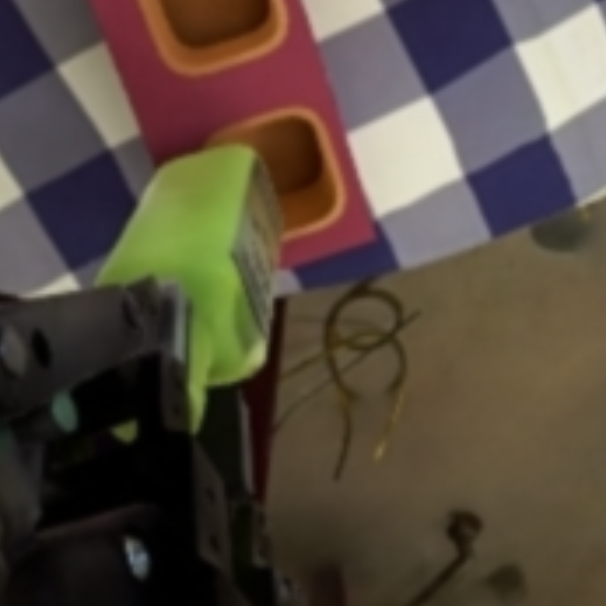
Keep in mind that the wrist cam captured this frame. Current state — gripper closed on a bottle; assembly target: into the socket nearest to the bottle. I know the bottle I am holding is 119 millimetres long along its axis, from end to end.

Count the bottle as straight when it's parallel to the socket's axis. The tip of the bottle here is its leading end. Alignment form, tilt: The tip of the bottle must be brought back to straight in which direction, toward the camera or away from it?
The tip must be brought back 3.1° away from the camera.
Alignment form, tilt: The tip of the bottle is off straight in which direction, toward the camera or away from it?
The tip is off straight by 3.1° toward the camera.
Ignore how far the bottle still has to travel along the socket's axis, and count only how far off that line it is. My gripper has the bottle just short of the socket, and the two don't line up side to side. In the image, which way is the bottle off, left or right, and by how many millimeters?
Left, 20 mm
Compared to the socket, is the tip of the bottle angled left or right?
Right.
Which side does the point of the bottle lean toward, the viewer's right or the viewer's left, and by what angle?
The viewer's right, 8.4°
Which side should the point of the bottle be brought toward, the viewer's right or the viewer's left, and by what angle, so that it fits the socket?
The viewer's left, 8.4°
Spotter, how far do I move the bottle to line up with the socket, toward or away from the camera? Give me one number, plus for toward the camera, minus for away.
+2 mm
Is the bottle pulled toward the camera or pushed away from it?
pushed
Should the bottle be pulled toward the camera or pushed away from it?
pulled
